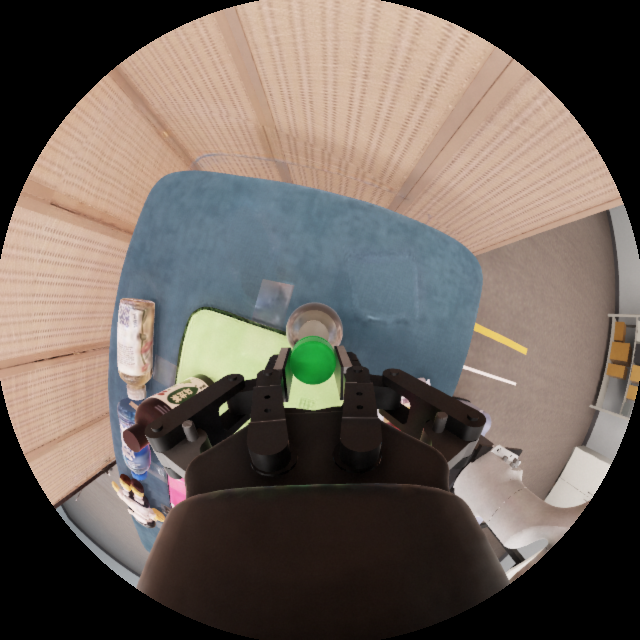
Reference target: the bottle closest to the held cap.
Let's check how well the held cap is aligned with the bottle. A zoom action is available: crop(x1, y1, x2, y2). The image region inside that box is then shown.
crop(260, 290, 370, 400)
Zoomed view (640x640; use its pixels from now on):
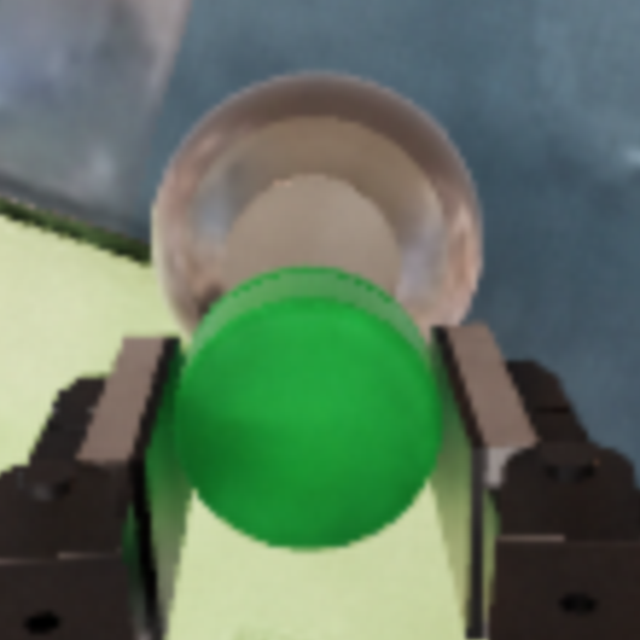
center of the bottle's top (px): [311, 267]
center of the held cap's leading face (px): [307, 386]
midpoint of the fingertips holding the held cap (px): [309, 425]
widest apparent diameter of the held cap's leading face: 251 px
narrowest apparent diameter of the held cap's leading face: 237 px
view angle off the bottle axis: 6 deg
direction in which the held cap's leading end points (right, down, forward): [-0.03, -0.13, 0.99]

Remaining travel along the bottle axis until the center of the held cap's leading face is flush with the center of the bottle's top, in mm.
Unclear when looking along the axis: about 22 to 42 mm. A look from the side would help.
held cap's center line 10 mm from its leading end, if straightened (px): [306, 402]
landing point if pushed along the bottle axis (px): [312, 346]

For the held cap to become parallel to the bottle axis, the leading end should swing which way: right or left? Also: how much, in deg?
1 deg right

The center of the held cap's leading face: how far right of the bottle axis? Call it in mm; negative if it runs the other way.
+0.1

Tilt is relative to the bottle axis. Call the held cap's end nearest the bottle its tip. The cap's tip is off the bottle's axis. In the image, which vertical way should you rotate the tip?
Down

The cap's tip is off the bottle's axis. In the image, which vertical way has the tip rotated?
Up

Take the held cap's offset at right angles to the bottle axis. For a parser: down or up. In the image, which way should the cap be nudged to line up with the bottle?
up
